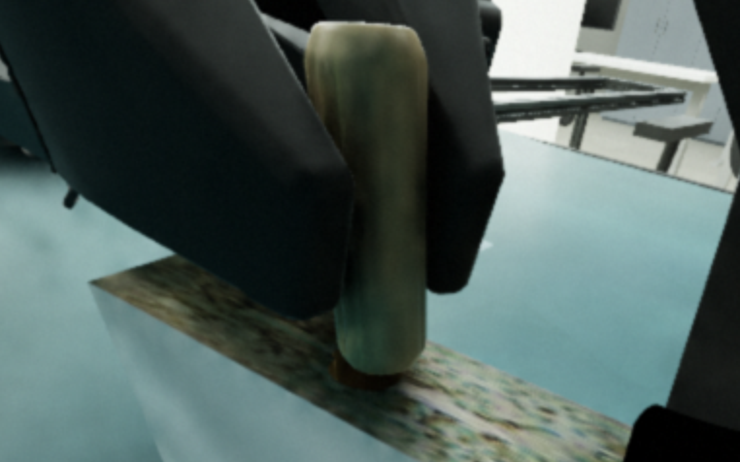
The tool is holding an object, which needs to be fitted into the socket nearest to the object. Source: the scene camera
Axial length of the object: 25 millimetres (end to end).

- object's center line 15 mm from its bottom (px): (374, 188)
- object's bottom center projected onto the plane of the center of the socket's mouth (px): (383, 381)
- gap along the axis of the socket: 2.7 mm
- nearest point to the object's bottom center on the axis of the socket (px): (367, 342)
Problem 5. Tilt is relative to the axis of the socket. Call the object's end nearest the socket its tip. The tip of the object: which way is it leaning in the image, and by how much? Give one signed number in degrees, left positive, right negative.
-3°
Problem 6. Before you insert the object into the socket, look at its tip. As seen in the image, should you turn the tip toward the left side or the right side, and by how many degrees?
The left side, 3 degrees
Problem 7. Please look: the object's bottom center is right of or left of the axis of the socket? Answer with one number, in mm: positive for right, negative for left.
1.5
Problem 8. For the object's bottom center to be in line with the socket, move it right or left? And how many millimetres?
1.5 mm left
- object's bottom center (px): (383, 359)
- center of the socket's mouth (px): (367, 364)
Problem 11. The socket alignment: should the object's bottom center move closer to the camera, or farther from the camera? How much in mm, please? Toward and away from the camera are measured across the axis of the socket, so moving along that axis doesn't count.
2.7 mm farther
